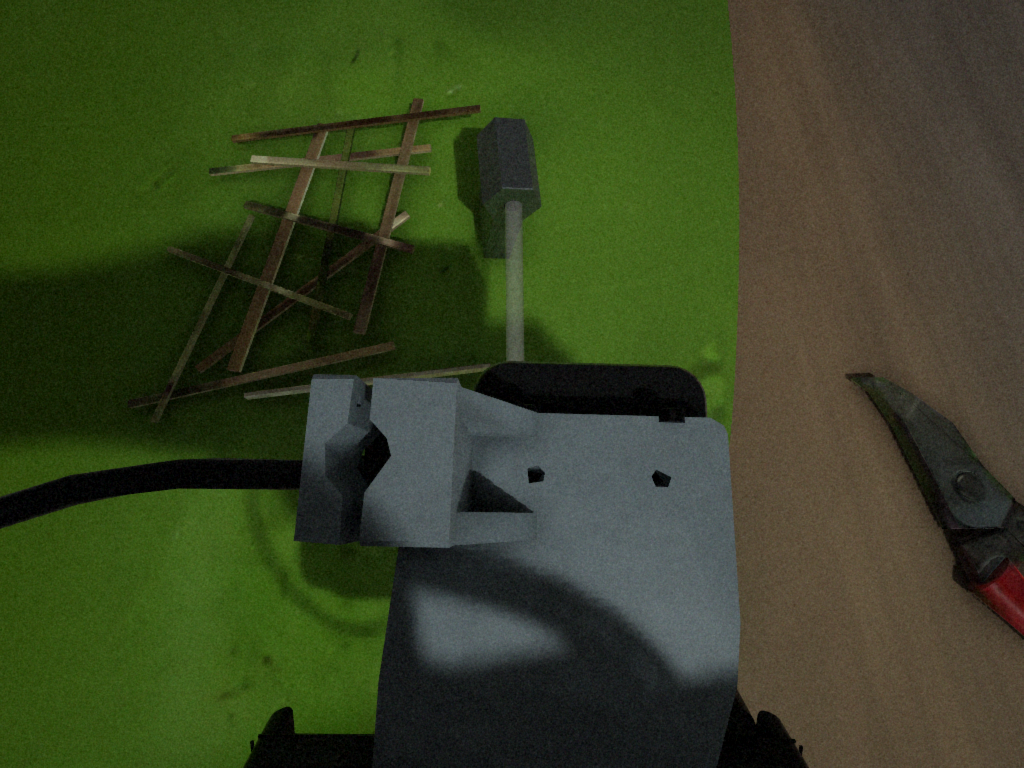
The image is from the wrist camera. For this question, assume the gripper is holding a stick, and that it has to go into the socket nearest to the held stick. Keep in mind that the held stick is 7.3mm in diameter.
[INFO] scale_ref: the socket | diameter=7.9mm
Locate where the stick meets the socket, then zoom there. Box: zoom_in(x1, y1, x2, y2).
zoom_in(440, 160, 580, 300)
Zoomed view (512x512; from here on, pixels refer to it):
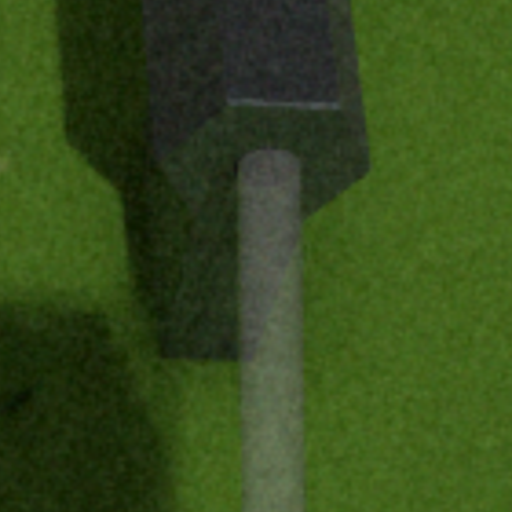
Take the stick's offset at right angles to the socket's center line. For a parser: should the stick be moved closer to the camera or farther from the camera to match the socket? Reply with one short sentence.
It should be moved farther from the camera.
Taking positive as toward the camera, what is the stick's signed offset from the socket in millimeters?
+8.4 mm
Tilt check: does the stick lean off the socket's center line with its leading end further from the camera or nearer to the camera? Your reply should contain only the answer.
nearer
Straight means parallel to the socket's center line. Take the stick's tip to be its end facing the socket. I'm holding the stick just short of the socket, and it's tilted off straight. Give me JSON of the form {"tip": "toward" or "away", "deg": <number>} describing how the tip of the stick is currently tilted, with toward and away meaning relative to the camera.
{"tip": "toward", "deg": 4}
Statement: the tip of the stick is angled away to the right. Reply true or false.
true
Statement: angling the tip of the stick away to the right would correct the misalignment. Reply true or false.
false
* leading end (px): (269, 165)
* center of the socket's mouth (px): (265, 167)
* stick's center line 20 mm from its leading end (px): (271, 322)
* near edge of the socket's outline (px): (262, 147)
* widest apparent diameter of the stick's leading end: 63 px
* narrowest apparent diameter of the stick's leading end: 34 px
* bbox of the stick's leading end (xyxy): [237, 148, 300, 182]
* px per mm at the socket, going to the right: 8.2
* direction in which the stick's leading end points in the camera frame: [-0.01, -0.98, 0.22]
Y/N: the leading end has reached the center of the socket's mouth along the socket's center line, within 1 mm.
no
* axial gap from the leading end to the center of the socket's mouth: 5.7 mm
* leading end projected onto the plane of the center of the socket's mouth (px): (264, 124)
